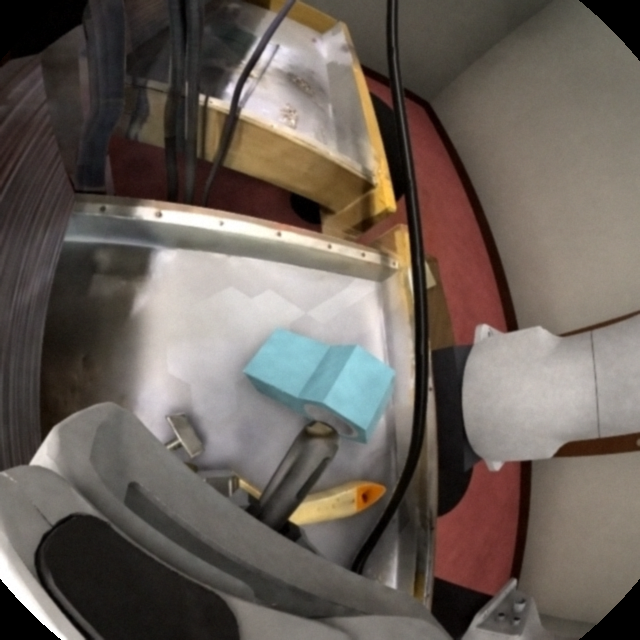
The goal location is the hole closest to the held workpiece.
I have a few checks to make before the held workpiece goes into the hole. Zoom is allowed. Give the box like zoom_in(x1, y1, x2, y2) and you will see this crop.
zoom_in(210, 360, 400, 550)
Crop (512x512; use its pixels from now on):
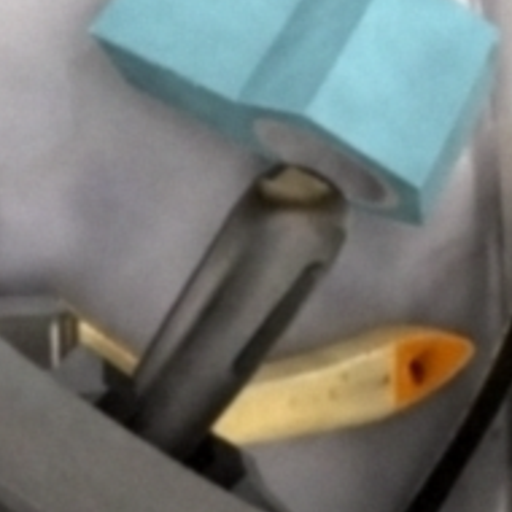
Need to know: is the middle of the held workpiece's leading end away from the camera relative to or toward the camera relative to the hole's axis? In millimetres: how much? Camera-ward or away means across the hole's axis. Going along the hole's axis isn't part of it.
Unclear from this view: probably between 5 mm toward and 7 mm away. A closer look or another angle would help.
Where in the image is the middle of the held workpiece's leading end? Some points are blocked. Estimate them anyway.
[320, 175]
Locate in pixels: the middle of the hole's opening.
[324, 166]
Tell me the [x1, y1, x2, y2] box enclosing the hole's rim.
[263, 126, 387, 202]
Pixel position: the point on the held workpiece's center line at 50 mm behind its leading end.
[210, 345]
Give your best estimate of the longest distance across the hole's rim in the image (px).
141 px
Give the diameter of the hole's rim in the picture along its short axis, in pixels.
36 px
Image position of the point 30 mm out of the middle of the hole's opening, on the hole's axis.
[260, 271]
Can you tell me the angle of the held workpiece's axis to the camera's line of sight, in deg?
76°
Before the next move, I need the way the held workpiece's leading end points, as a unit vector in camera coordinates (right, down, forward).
[0.51, -0.69, 0.50]
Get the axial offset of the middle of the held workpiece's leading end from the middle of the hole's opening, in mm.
1 mm
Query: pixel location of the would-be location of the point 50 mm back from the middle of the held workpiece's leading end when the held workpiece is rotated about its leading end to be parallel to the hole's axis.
[213, 348]
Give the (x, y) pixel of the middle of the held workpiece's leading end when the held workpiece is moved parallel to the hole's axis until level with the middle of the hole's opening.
[322, 171]
